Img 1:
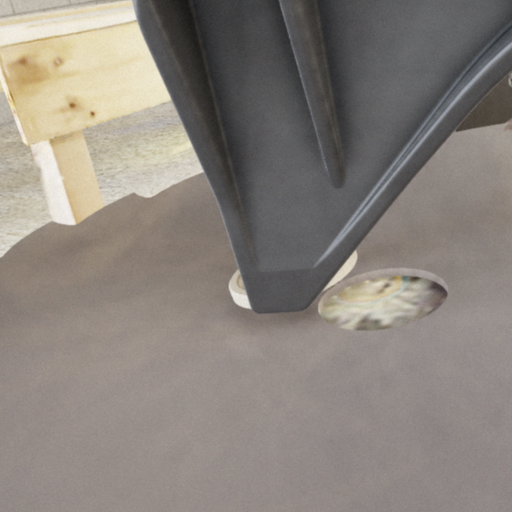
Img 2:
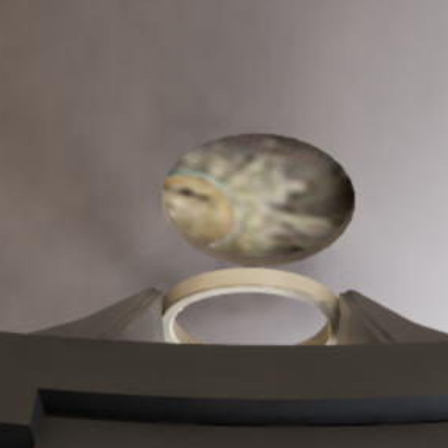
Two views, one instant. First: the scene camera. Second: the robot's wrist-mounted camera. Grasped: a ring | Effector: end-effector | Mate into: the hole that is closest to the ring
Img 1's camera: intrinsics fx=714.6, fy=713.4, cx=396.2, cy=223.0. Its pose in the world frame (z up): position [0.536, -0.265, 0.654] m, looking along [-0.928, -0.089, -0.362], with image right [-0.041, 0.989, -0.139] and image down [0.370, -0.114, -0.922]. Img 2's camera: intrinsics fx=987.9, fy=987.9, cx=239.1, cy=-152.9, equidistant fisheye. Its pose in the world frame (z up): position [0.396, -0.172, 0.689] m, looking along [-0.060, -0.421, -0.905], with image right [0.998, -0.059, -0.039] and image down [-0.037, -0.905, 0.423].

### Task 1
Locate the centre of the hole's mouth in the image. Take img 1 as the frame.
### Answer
(382, 296)

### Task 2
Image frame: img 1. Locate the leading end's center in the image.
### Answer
(295, 275)

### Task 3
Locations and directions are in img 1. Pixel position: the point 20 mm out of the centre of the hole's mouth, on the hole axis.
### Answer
(369, 217)

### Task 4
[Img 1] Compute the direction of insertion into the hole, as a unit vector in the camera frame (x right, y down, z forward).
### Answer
[0.14, 0.92, 0.36]

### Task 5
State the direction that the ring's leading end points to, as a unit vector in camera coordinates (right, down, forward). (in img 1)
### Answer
[0.28, 0.89, 0.35]

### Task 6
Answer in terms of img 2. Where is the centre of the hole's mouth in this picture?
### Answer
(258, 204)

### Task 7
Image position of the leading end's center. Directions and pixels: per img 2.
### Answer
(251, 315)

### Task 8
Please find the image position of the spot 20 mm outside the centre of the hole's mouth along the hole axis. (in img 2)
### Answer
(254, 301)

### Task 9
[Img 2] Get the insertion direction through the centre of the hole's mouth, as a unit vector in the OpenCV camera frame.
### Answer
[0.04, -0.42, 0.91]

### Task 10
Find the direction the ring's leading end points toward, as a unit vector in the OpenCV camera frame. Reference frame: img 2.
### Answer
[0.02, -0.54, 0.84]

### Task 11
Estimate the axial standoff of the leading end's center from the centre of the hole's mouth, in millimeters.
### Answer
7 mm

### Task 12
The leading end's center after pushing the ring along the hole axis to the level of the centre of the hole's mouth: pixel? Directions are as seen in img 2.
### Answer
(252, 283)

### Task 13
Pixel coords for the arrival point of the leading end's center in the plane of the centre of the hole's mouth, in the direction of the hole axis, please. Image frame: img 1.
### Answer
(301, 301)

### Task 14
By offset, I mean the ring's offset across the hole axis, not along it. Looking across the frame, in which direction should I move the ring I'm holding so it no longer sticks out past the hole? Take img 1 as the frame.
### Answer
To the right.

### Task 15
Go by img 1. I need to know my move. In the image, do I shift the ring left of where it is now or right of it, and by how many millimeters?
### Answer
Right of it, 19 mm

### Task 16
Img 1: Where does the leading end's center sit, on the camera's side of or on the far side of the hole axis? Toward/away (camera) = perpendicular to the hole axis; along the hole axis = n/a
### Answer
Far side

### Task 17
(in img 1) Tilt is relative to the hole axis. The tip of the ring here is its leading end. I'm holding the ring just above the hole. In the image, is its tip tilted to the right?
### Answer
Yes

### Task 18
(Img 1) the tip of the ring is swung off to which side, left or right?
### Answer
right

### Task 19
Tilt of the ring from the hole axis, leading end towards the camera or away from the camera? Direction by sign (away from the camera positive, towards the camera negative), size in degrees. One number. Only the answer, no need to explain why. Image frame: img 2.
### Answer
-8
